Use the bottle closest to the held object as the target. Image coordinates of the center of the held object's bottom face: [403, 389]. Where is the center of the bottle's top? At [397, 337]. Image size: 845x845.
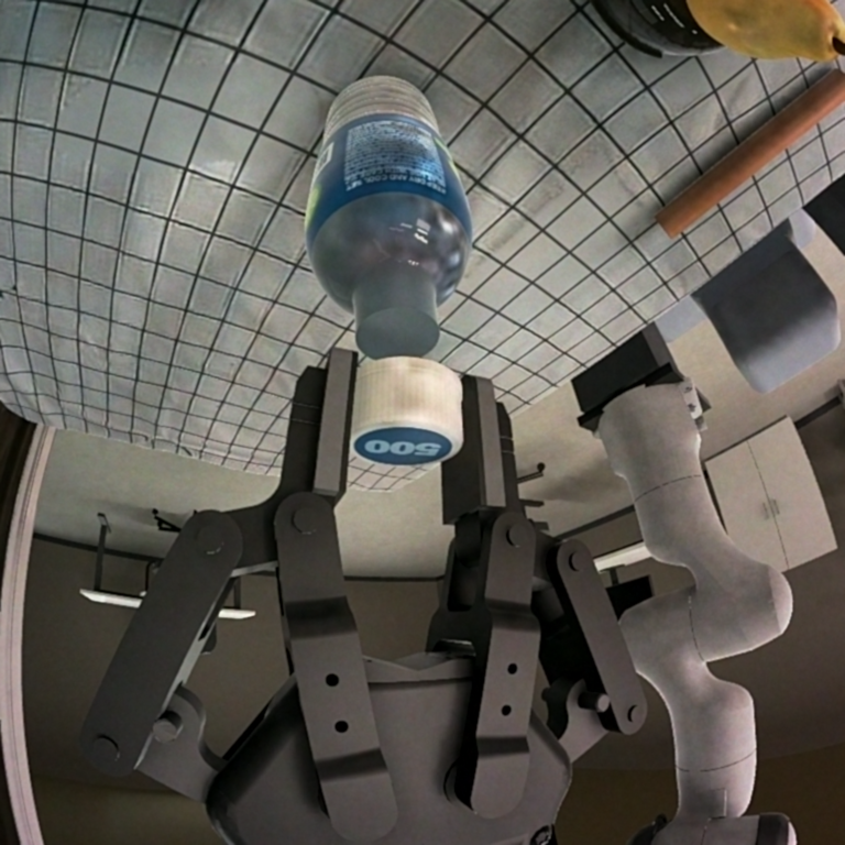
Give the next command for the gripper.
Tilt the held object's back end 5° right and 3° closer to the camera, pivoting on its leading end. Then push it straight on.

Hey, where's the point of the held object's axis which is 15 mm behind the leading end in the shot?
[403, 440]

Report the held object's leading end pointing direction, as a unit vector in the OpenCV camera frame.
[-0.01, -0.90, 0.44]

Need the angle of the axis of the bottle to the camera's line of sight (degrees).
49°

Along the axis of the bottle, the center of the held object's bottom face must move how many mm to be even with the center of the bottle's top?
19 mm

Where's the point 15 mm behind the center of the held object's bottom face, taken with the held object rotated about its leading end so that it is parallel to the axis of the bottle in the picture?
[408, 438]

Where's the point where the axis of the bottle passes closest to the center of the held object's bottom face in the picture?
[402, 389]

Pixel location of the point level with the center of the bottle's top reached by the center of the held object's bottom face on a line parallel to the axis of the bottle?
[398, 337]

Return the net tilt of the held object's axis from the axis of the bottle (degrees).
6°
